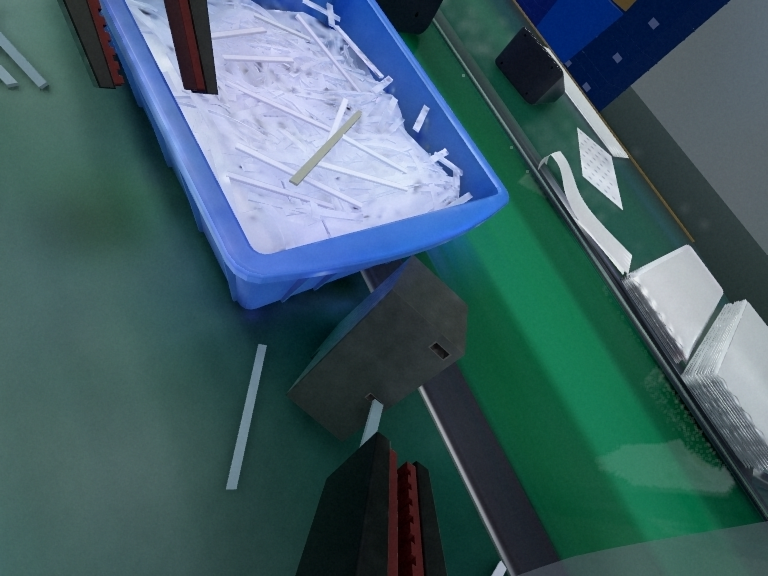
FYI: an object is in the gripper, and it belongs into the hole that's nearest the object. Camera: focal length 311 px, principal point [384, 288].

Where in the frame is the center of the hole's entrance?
[374, 400]

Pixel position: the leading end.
[378, 402]

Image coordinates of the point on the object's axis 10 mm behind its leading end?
[372, 424]

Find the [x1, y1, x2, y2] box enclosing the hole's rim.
[365, 393, 382, 407]

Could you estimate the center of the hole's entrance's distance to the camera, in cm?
12.8 cm

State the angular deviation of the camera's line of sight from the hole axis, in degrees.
47°

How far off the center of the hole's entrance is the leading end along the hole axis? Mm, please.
0.2 mm

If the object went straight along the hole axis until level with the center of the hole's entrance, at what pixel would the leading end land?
[378, 402]

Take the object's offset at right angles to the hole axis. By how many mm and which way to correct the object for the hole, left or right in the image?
1.7 mm left

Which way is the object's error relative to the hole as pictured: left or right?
Right

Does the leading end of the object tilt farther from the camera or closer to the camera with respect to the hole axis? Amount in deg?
Closer, 1°

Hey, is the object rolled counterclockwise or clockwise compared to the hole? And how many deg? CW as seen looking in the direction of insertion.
Can't tell exactly from this view: somewhere between 10° clockwise and 20° counterclockwise. A closer look or another angle would help.

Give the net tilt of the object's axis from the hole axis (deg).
5°
